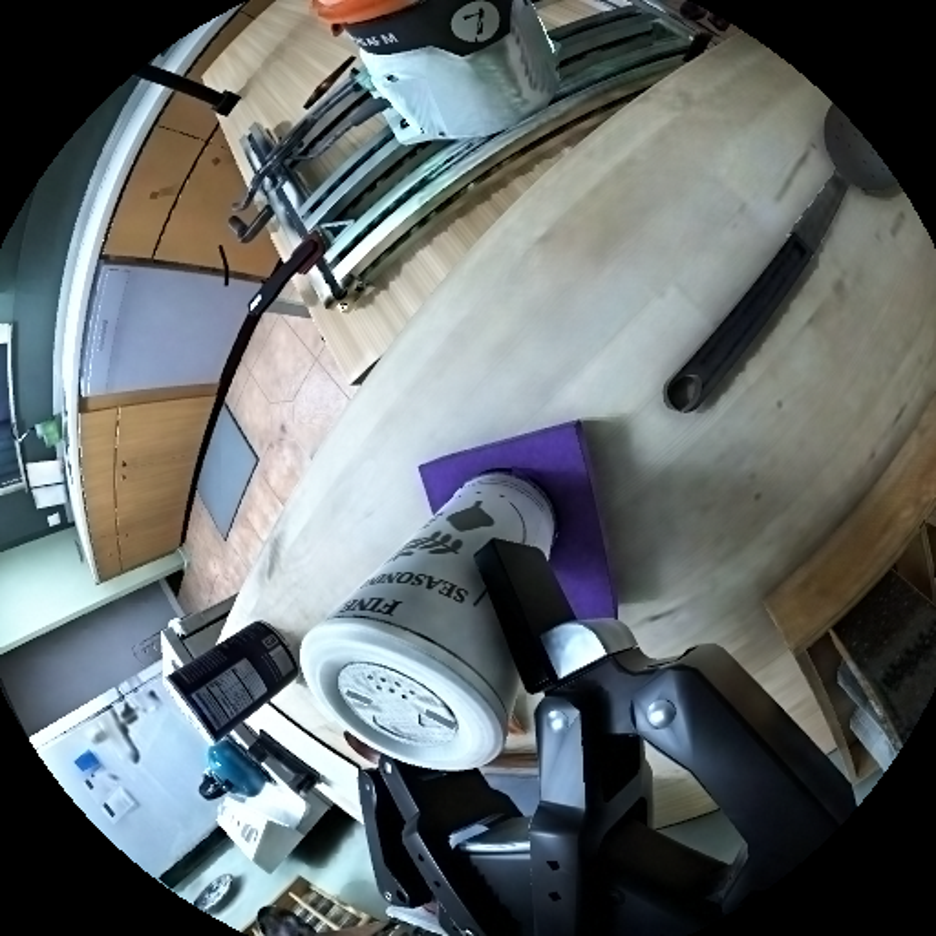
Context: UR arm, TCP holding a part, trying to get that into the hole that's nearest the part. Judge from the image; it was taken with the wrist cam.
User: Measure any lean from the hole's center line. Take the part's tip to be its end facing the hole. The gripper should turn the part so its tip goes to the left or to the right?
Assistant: So the tip goes to the right.

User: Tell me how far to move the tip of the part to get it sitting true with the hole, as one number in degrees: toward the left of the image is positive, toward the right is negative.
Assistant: -4°

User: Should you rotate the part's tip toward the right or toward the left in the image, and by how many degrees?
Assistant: Toward the right, 4°

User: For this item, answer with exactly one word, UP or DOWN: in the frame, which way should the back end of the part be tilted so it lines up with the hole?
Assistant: UP

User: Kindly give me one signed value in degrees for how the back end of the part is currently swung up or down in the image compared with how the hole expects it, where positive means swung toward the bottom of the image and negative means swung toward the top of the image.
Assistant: +3°

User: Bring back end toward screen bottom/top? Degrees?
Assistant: Toward screen top, 3°
